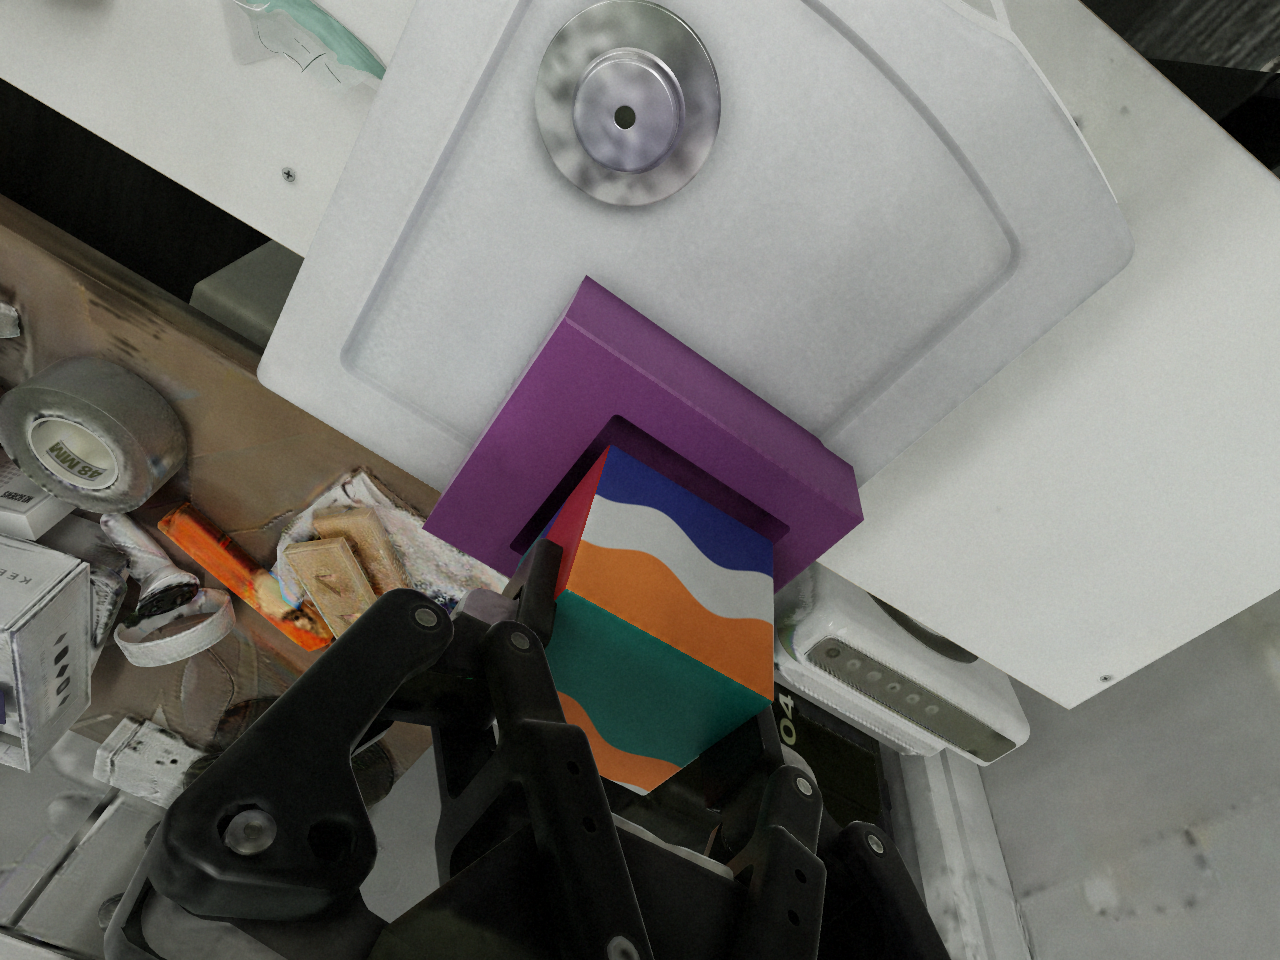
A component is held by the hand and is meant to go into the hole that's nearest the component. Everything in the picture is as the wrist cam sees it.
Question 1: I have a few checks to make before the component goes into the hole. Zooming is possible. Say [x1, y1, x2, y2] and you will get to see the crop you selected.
[380, 250, 910, 780]
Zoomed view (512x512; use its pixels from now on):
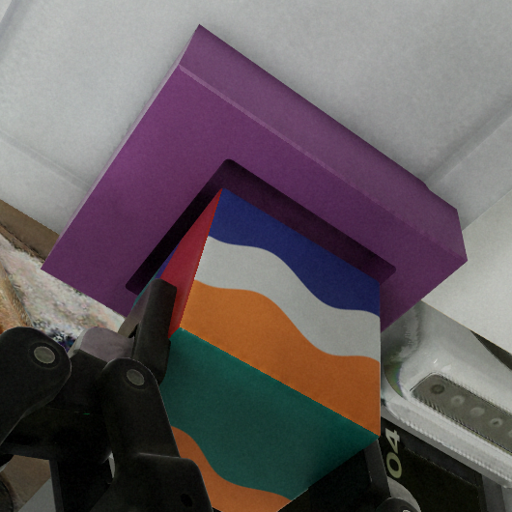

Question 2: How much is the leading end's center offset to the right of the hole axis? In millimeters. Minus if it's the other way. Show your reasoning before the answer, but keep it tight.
Leading end at [252, 290], hole at [255, 278]
Gap along the axis ≈ 1.8 mm
Pushed straight in, it lands at [253, 286]
Its miss has a component of 0.4 px to the left
Scale that way ≈ 3.17 px/mm
Offset = 0.4 / 3.17 = 0.1 mm
Answer: -0.1

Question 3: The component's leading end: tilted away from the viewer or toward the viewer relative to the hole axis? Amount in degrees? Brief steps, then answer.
If it were straight, the component would be seen about 41° from end-on
It's seen about 43° from end-on
Its rear end leans 43 - 41 = 2° away from the viewer, so its leading end points toward the viewer
Answer: 2° toward

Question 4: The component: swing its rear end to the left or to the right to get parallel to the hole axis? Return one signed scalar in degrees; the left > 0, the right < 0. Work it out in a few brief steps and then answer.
Leading end at [252, 290]
50 mm back along its center line: [226, 419]
If it were straight, that would be at [230, 416]
The difference has a component of 3.6 px to the left
At about 3.88 px/mm, that's 3.6 / 3.88 = 0.9 mm
Its rear end leans asin(0.9 / 50) = 1° that way, so its leading end points to the right
Answer: -1

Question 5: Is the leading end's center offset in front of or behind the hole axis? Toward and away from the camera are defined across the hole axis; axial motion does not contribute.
behind

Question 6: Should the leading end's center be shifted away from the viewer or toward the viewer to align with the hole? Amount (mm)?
3.4 mm toward

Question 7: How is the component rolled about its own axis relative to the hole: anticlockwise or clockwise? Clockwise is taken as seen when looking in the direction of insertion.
anticlockwise

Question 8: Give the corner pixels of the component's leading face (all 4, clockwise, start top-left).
[222, 184], [381, 281], [277, 376], [134, 298]

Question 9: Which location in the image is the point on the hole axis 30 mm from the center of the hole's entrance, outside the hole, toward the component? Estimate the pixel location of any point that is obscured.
[243, 347]

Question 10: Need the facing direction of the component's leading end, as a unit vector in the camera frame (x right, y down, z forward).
[0.14, -0.59, 0.79]
